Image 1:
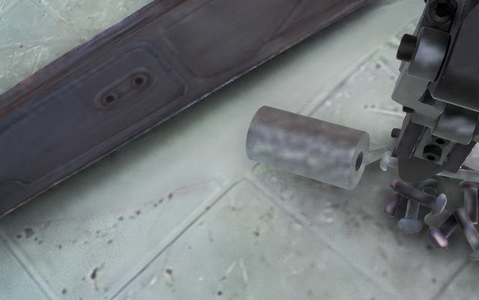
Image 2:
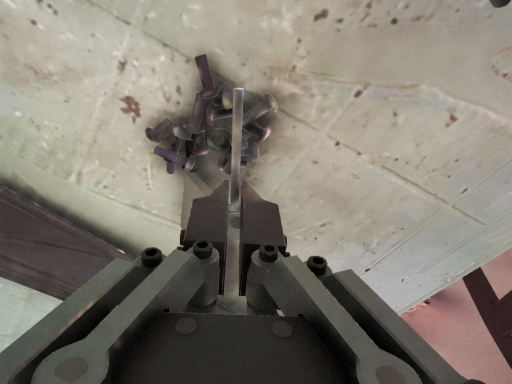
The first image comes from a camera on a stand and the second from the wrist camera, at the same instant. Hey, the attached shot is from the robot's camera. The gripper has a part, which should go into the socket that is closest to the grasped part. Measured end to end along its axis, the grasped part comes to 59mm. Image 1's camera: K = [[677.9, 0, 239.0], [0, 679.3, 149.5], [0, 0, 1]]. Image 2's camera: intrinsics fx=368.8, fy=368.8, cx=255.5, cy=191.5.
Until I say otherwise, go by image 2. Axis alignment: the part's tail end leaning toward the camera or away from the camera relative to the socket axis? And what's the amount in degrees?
away, 1.0 degrees
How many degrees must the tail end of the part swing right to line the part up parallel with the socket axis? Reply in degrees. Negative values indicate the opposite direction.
7.7
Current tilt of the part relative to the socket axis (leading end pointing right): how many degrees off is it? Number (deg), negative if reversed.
7.7
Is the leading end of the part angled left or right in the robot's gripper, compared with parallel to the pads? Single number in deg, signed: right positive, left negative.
1.9
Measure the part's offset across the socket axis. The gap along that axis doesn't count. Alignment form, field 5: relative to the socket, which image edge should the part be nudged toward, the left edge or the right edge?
Right edge
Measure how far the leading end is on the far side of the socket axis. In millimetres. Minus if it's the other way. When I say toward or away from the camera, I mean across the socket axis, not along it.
-1
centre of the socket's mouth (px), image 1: [359, 161]
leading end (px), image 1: [380, 160]
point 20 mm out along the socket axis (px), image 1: [411, 176]
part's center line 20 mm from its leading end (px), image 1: [435, 169]
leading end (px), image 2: [233, 211]
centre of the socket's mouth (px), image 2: [237, 222]
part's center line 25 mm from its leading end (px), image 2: [235, 166]
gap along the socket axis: 7 mm
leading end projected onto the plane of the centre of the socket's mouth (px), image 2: [231, 222]
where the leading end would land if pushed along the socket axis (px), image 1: [361, 154]
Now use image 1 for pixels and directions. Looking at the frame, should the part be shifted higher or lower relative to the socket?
Lower
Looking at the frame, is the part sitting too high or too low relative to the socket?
Too high
